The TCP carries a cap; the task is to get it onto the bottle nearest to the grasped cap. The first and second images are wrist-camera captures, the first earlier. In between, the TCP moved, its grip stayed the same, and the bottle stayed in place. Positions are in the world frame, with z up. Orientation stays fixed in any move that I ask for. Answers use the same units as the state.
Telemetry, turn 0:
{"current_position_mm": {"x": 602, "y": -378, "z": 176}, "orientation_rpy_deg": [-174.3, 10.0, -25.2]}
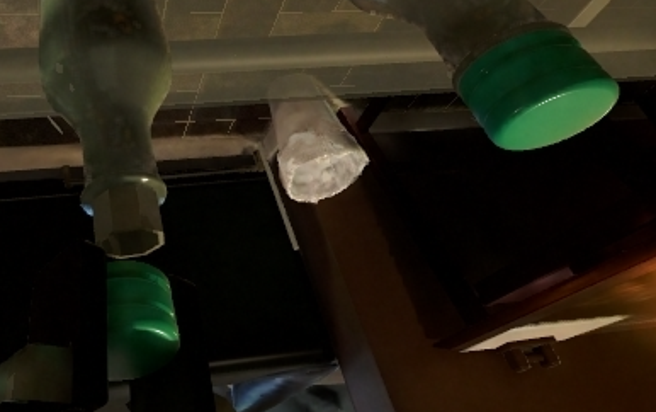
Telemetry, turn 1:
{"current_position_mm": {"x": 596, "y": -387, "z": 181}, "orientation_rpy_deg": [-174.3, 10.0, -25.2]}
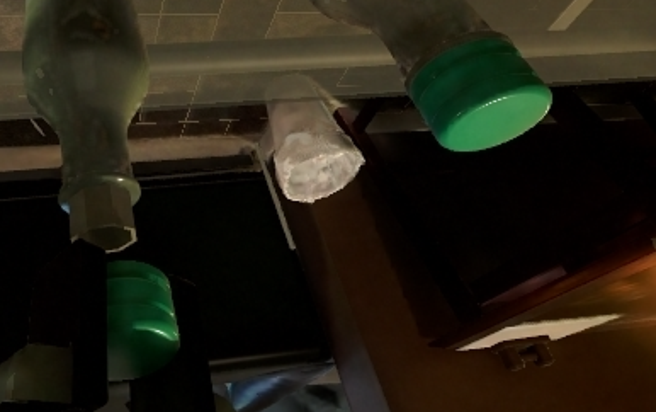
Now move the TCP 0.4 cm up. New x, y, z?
{"x": 596, "y": -387, "z": 185}
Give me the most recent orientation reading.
[-174.3, 10.0, -25.2]
